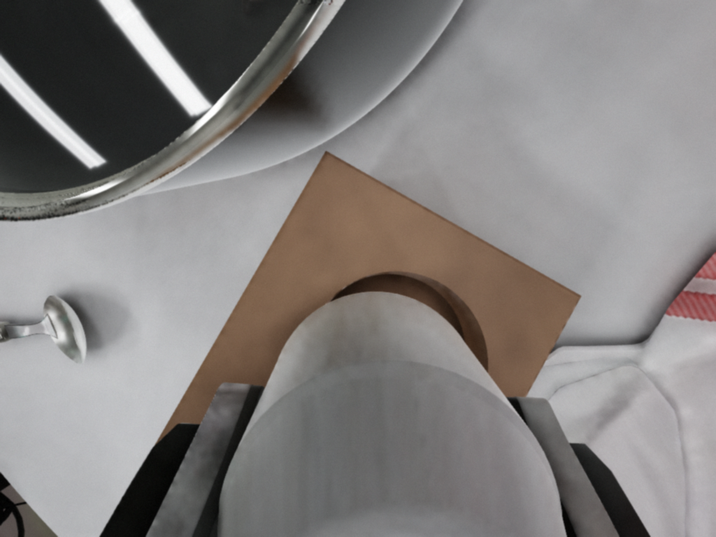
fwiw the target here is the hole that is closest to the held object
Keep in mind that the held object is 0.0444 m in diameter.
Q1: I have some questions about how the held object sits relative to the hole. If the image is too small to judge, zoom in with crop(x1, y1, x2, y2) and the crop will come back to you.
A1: crop(210, 127, 620, 537)
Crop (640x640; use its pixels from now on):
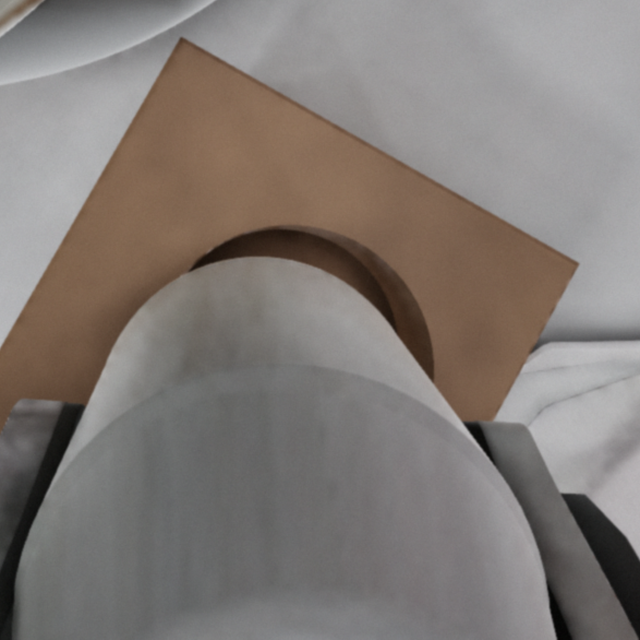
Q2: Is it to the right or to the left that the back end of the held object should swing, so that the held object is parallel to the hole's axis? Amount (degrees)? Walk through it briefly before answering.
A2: Leading end at (257, 413)
50 mm back along its center line: (280, 630)
If it were straight, that would be at (286, 568)
The difference has a component of 6.1 px to the left
At about 13.77 px/mm, that's 6.1 / 13.77 = 0.4 mm
Its back end leans asin(0.4 / 50) = 0° that way
Final answer: 0°
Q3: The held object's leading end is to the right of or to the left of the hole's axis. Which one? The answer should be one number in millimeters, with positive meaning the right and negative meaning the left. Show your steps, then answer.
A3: Leading end at (257, 413), hole at (290, 369)
Gap along the axis ≈ 15.6 mm
Pushed straight in, it lands at (253, 392)
Its miss has a component of 36.8 px to the left
Scale that way ≈ 6.17 px/mm
Offset = 36.8 / 6.17 = 6.0 mm
Final answer: -6.0
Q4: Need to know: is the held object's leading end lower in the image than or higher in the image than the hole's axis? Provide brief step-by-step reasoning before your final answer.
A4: Leading end at (257, 413), hole at (290, 369)
Gap along the axis ≈ 15.6 mm
Pushed straight in, it lands at (253, 392)
Its miss has a component of 23.0 px toward the bottom of the picture
Scale that way ≈ 6.23 px/mm
Offset = 23.0 / 6.23 = 3.7 mm
Final answer: lower
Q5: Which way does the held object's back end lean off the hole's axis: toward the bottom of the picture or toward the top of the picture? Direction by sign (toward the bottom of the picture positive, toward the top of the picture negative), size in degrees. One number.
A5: 5
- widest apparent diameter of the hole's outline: 291 px
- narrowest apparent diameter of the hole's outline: 286 px
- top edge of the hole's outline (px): (289, 224)
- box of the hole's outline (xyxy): [146, 225, 434, 515]
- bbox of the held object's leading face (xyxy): [100, 257, 414, 566]
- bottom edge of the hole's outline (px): (290, 515)
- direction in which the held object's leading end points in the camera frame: [0.00, -0.05, 1.00]
